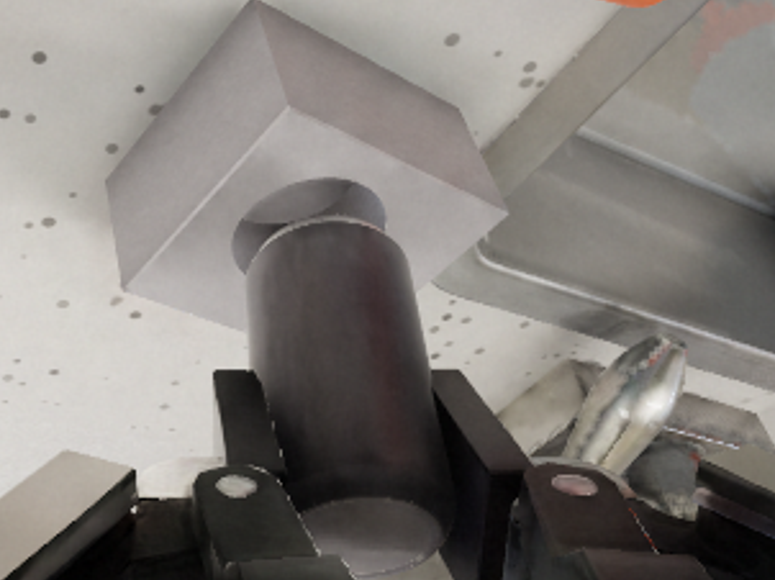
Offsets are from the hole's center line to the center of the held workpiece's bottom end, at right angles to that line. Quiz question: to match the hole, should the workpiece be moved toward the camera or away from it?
Away from it
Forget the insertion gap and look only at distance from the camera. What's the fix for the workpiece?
Move it away from the camera.
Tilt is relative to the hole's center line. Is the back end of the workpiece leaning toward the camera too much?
Yes
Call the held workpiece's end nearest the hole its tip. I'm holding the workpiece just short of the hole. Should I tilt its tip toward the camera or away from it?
Toward the camera.
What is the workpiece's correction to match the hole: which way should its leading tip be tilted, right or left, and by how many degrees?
Left, 7 degrees
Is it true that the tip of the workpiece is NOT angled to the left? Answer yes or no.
yes
